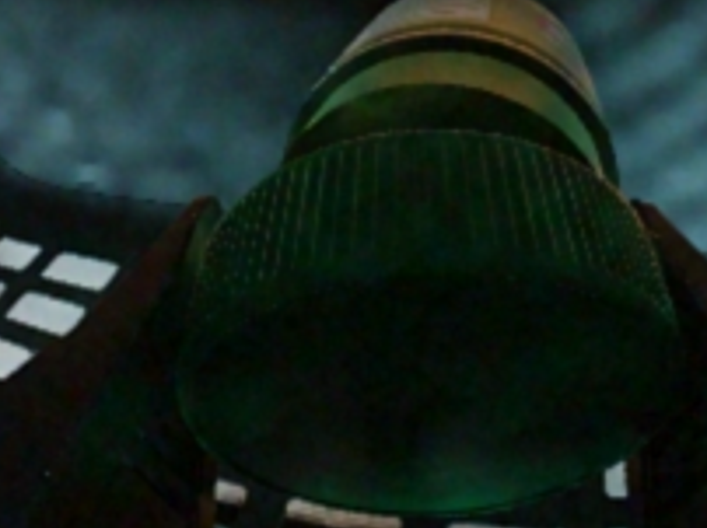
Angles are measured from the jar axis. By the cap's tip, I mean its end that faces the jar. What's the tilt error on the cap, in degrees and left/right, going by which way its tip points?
11° left
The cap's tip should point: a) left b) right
b
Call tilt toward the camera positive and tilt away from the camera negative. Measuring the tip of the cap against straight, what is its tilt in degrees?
+11°
